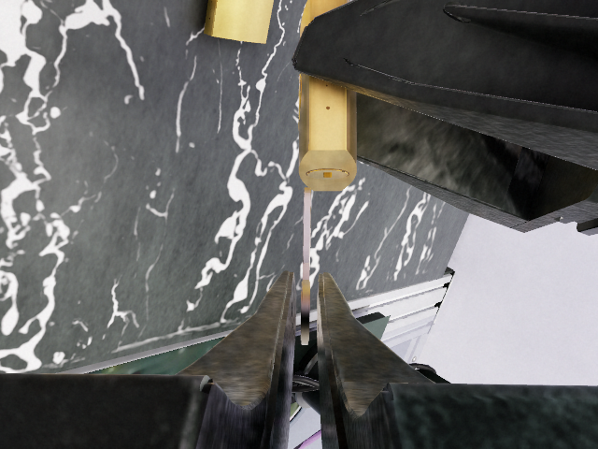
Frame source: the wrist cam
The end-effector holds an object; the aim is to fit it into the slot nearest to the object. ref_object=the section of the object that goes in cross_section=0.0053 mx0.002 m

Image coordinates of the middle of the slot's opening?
(327,174)
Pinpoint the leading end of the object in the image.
(307,187)
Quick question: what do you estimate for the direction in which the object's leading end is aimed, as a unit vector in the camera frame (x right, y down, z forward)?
[0.02, -0.99, 0.15]
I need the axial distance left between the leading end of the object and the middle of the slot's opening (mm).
4
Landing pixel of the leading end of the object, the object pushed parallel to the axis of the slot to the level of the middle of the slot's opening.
(307,174)
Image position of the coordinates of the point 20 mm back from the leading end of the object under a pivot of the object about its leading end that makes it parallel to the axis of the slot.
(307,261)
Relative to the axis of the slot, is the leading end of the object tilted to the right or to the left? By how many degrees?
1° right
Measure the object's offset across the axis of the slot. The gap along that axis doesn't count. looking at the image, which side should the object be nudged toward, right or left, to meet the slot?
right
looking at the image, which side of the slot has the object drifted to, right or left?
left
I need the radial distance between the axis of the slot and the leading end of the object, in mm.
5
